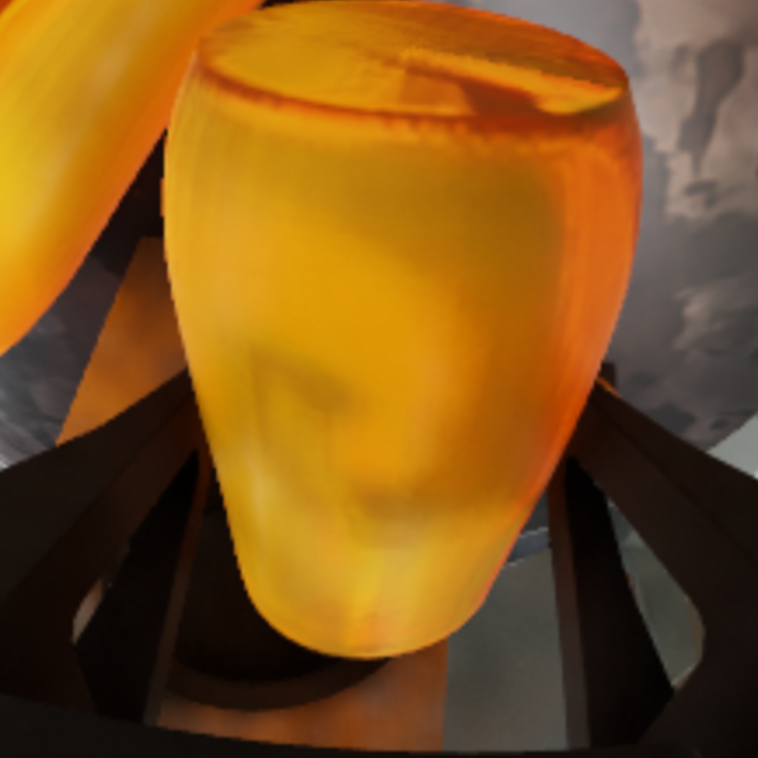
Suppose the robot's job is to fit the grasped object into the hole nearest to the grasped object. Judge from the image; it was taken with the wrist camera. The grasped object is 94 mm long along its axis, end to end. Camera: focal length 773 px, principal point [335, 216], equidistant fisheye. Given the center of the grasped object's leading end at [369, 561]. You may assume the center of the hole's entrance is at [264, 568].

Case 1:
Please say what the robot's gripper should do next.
Tilt the grasped object's back end 11° nearer to the camera, pivoting on its leading end. Move the grasped object 19 mm to the left and 1 mm further from the camera. Then push it straight in.

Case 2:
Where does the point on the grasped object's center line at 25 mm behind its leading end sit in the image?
[379, 472]

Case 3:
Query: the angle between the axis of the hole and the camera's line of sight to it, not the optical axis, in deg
24

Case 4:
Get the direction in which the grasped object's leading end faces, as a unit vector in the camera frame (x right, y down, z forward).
[-0.04, 0.87, 0.49]

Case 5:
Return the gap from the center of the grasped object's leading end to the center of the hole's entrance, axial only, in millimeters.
5

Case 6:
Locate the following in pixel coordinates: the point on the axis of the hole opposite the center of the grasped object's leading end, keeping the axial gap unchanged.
[263, 558]

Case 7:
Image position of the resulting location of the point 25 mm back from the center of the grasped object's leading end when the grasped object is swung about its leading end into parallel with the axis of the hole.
[377, 497]

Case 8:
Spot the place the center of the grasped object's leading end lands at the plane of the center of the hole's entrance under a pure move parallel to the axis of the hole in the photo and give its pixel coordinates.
[368, 572]
